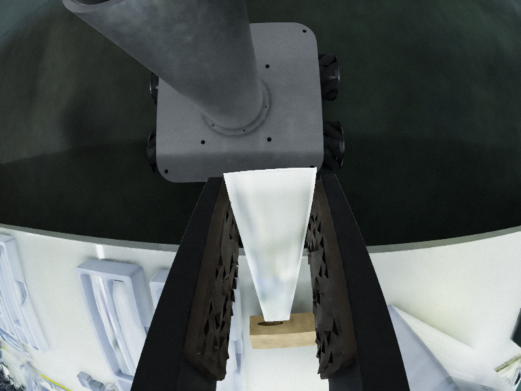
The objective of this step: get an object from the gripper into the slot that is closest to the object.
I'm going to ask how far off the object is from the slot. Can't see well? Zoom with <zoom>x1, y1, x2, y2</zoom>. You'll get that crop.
<zoom>220, 250, 320, 350</zoom>
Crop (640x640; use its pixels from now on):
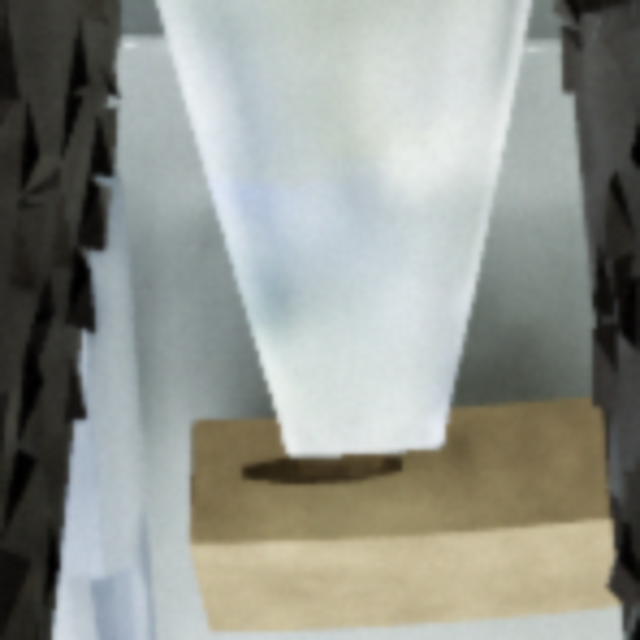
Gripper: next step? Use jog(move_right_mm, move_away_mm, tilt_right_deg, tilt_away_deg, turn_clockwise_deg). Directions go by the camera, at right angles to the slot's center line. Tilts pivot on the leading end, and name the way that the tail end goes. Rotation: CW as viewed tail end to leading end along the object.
jog(-6.0, 0.4, 1, 18, 0)
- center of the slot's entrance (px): [322, 469]
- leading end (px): [364, 450]
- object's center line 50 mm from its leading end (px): [360, 372]
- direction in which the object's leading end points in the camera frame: [0.07, 0.63, 0.77]
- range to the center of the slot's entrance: 23.0 cm
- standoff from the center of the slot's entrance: 6.2 mm
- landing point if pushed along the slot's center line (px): [365, 469]
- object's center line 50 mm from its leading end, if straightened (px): [361, 248]
